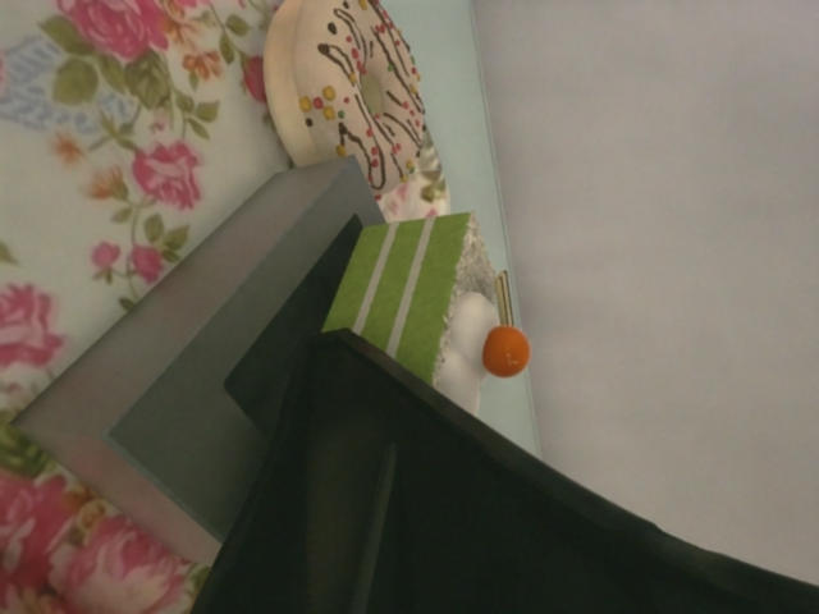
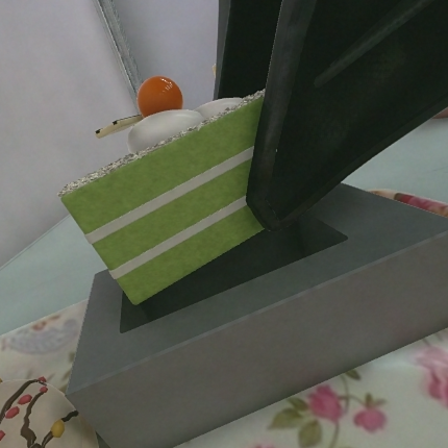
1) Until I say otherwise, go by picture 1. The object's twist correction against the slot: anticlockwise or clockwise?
The twist correction is clockwise.

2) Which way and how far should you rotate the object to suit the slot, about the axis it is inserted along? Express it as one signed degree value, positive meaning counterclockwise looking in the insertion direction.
-10°

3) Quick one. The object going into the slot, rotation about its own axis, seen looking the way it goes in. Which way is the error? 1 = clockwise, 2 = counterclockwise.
2

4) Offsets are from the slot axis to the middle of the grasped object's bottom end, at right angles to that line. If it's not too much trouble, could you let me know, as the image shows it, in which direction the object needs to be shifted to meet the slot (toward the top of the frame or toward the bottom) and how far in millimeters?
Toward the top of the frame, 4.9 mm

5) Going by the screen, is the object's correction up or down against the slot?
The correction is up on the screen.

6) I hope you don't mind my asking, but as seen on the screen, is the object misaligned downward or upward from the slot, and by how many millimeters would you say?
Downward, 4.9 mm

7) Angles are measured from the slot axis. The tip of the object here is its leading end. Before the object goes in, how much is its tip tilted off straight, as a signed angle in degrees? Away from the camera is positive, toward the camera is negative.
-6°

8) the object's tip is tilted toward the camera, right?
yes

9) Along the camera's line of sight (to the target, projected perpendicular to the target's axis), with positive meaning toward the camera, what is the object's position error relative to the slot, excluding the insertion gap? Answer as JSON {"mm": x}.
{"mm": -2.1}

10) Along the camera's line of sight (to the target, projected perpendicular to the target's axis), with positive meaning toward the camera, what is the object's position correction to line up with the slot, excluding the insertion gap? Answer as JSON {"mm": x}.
{"mm": 2.1}

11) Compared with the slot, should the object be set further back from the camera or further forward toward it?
Further forward
